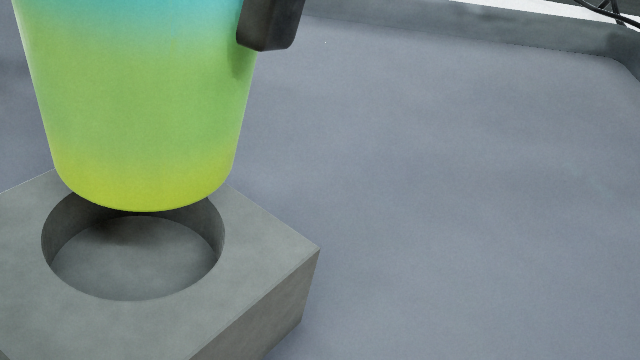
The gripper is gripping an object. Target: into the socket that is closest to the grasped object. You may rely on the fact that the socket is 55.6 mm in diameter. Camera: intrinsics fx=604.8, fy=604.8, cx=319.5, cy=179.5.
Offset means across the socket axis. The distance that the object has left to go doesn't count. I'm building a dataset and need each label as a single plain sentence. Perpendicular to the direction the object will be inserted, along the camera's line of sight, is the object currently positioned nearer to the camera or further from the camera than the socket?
It is positioned further from the camera.

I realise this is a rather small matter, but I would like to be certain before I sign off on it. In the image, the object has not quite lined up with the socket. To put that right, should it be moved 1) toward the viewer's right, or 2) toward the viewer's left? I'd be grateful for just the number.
2

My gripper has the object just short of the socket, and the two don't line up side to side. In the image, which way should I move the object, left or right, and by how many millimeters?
Left, 3 mm

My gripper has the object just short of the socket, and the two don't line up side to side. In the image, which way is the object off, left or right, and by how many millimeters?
Right, 3 mm
